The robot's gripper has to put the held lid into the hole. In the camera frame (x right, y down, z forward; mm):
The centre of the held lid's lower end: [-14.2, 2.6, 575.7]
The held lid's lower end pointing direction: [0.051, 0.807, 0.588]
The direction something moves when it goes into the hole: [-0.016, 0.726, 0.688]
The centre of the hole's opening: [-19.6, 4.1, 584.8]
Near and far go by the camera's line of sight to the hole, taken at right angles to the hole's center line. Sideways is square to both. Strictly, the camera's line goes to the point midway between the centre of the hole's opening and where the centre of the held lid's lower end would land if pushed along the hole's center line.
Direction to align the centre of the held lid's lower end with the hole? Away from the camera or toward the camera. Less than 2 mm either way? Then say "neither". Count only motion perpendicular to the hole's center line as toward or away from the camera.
Away
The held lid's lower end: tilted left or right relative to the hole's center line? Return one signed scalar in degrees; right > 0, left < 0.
4
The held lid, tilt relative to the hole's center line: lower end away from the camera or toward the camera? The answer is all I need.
Toward
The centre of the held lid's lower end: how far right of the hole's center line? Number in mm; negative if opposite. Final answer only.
5.1
